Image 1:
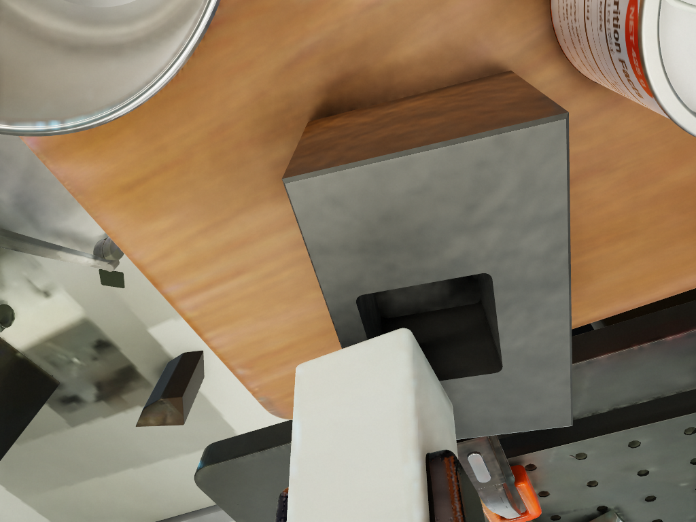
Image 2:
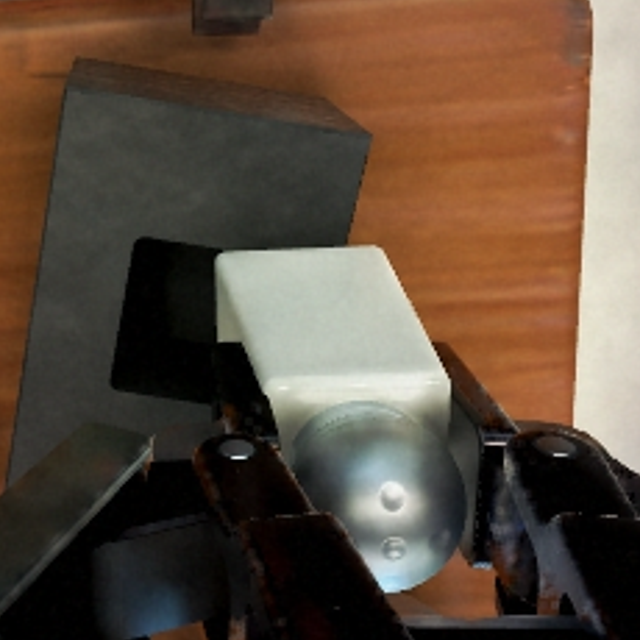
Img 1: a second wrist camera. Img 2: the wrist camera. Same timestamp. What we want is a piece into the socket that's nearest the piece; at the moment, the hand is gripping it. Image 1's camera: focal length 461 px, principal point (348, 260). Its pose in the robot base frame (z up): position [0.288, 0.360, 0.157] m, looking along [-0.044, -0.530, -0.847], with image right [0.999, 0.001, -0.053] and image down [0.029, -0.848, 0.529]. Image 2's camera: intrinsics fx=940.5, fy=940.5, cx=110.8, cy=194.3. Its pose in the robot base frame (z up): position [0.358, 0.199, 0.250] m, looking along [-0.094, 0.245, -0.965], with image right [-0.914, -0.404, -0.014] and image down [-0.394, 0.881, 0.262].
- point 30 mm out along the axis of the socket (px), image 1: (444, 419)
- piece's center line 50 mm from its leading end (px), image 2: (348, 441)
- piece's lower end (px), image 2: (298, 325)
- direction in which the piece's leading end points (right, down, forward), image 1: [0.03, -0.54, 0.84]
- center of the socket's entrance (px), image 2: (203, 327)
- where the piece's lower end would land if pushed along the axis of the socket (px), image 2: (291, 309)
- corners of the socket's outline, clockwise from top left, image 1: (354, 296), (491, 271), (503, 371), (382, 389)
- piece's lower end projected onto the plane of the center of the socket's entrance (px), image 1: (375, 363)
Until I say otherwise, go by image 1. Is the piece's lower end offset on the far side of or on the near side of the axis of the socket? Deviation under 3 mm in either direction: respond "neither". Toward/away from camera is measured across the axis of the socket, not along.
far side
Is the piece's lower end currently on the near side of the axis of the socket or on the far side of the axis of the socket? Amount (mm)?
far side, 10.0 mm
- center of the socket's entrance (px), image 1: (432, 335)
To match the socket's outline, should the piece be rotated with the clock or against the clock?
with
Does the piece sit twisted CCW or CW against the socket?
It sits twisted 12° CCW.
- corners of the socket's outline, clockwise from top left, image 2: (135, 235), (303, 261), (268, 414), (107, 389)
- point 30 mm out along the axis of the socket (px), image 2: (216, 387)
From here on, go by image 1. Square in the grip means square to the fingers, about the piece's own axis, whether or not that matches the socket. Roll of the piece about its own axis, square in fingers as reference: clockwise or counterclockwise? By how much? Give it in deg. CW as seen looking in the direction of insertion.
counterclockwise, 2°
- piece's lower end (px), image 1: (375, 385)
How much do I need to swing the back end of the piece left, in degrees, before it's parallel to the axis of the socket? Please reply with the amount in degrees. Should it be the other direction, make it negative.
1
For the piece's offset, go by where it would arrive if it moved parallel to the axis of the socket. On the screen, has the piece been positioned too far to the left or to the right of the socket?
It has been positioned too far to the left.
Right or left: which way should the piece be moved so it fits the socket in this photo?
right
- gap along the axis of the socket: 9.1 mm
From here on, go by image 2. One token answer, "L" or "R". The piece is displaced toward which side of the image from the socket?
R
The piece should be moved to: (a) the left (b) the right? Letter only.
a
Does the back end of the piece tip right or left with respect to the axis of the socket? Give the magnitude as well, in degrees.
left, 1°
